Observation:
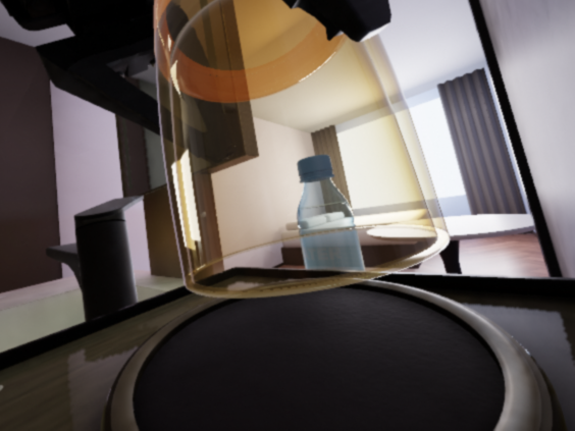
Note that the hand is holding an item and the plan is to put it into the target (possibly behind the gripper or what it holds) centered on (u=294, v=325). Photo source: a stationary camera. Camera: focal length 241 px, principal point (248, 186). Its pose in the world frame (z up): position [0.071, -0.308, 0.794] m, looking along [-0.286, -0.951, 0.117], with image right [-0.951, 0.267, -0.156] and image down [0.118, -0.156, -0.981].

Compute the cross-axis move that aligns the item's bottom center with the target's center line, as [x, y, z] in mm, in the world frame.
[7.7, 1.8, 0.0]
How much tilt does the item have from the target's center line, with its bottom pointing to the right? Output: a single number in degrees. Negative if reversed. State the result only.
+3
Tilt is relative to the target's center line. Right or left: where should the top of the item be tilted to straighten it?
right
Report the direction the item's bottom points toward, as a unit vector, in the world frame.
[-0.05, 0.02, -1.00]
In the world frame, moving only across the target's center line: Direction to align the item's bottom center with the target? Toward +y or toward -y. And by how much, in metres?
0.0018 m +y
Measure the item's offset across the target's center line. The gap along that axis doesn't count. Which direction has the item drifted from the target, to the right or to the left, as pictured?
It has drifted to the right.
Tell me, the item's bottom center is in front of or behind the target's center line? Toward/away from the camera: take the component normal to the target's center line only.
Behind
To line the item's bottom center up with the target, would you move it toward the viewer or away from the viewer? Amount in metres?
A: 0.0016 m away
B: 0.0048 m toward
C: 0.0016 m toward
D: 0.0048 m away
B
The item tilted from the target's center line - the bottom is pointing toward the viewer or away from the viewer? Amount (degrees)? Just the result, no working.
0 degrees
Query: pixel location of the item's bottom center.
(303, 252)
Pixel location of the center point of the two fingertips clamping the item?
(264, 118)
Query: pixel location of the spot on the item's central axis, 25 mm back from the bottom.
(284, 174)
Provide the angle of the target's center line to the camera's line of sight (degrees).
66
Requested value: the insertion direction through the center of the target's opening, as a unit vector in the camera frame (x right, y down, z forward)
[0.16, 0.98, -0.12]
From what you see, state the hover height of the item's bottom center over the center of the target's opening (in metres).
0.0186
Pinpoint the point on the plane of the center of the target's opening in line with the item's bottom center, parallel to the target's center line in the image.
(314, 316)
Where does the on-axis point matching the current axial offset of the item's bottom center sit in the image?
(282, 258)
